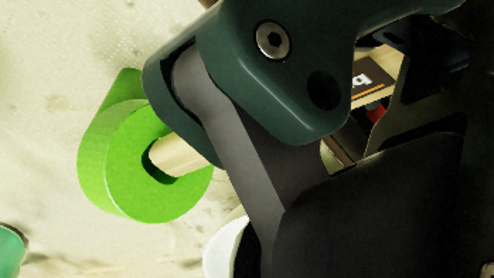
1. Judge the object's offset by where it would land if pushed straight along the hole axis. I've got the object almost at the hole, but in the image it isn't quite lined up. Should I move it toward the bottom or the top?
bottom
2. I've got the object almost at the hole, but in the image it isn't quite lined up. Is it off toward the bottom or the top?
top
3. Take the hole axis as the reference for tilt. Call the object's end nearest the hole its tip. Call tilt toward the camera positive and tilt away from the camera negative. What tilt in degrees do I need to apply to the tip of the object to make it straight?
+10°
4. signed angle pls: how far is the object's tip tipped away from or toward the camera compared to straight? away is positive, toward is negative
+10°
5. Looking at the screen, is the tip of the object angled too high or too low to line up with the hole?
Too low
